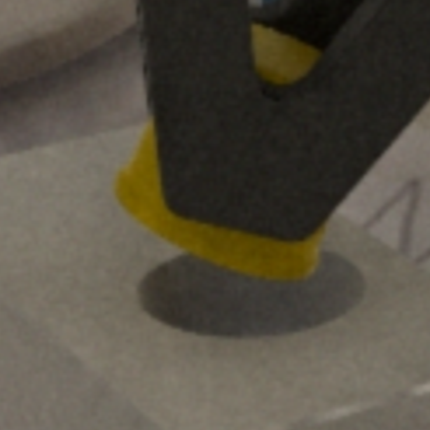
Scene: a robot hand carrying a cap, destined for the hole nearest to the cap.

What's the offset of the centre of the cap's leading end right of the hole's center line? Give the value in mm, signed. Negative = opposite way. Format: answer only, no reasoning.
-3.5
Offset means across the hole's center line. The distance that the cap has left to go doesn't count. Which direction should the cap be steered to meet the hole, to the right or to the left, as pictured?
It should be steered to the right.
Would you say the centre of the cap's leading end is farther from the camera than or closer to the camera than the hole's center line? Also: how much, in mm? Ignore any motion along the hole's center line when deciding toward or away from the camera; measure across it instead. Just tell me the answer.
0.8 mm closer
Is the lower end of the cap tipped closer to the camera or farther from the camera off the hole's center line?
Closer
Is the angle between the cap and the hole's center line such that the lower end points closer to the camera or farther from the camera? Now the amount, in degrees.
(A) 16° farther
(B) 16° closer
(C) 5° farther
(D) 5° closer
D
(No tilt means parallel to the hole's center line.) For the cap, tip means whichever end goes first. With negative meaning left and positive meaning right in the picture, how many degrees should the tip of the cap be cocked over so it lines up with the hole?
25°
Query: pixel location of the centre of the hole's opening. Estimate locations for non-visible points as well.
[251, 288]
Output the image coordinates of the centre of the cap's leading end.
[213, 227]
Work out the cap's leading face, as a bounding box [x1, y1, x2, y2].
[113, 175, 313, 280]
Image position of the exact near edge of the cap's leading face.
[218, 265]
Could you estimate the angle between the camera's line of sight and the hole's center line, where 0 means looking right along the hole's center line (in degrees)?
65
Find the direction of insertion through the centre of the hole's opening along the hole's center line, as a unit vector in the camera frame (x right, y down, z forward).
[0.03, 0.93, 0.37]
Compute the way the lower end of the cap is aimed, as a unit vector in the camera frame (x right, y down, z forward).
[-0.39, 0.88, 0.25]
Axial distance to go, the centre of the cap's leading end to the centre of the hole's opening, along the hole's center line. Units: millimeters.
7.2 mm
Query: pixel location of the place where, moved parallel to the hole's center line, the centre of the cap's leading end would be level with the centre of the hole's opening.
[217, 293]
